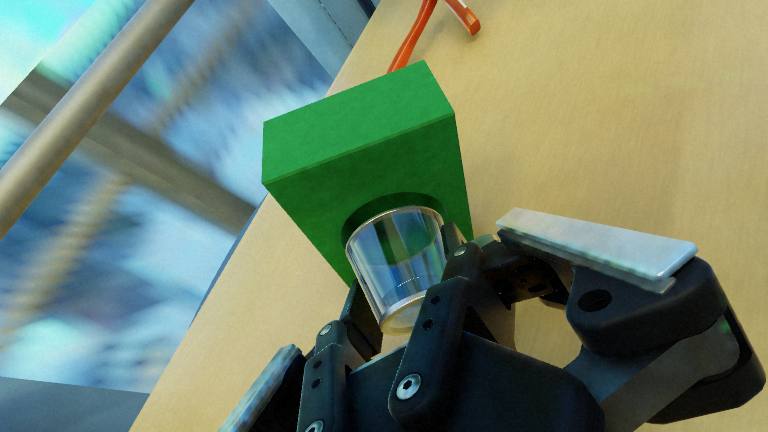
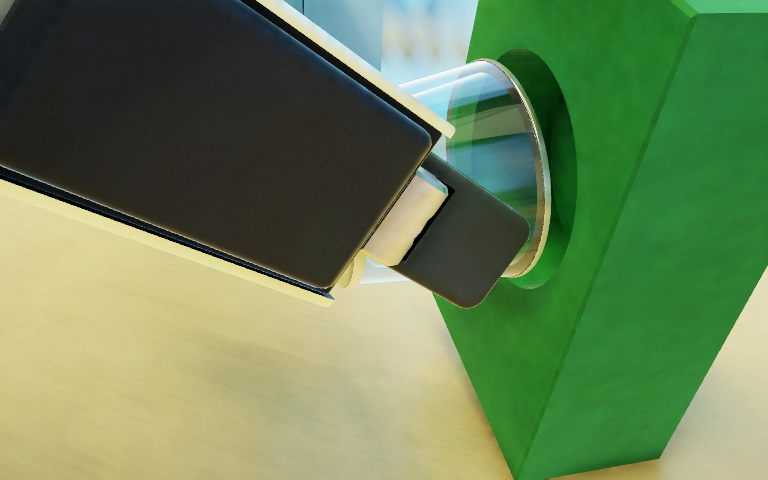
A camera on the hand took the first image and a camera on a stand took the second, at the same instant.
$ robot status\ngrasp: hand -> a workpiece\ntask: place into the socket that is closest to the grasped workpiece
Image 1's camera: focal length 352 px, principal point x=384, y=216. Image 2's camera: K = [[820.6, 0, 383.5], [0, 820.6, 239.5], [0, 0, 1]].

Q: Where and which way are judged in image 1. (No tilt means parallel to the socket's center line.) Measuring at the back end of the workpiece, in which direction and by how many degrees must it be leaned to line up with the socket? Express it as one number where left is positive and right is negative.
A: +5°

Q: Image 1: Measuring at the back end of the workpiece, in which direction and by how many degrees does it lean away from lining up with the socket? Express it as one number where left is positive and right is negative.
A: -5°

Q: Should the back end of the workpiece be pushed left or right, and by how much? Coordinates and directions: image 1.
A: Left, 5°

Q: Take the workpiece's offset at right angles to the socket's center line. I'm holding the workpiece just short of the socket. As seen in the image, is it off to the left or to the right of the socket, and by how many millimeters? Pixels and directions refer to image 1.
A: To the left, 1 mm

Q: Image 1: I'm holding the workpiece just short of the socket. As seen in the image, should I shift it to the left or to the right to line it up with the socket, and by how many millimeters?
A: To the right, 1 mm

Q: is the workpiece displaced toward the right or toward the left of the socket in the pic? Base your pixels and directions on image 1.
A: toward the left

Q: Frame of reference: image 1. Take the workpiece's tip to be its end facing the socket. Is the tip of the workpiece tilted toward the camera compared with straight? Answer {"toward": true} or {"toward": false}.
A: {"toward": true}

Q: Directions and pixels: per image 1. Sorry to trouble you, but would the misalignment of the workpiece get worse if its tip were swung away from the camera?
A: No
